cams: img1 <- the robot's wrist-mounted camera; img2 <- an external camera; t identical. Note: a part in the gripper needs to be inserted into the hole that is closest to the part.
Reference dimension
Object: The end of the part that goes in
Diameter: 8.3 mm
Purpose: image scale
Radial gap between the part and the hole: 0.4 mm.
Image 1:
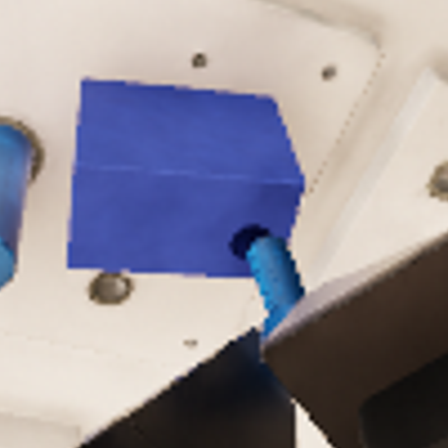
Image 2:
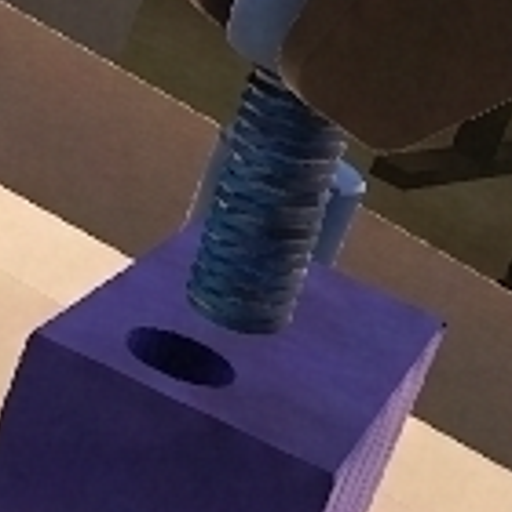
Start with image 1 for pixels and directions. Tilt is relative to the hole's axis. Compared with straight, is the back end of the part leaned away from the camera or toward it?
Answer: Away from the camera

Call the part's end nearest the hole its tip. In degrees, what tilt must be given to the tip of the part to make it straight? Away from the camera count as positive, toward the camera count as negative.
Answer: +6°

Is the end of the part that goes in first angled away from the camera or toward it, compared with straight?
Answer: toward

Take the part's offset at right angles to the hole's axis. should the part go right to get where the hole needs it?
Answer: no

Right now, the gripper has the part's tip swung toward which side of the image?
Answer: Left

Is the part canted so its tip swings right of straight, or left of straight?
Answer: Left

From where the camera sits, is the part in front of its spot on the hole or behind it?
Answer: in front

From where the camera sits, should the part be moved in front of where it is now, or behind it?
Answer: behind

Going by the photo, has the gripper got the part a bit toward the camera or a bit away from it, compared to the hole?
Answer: A bit toward the camera, 2 mm.
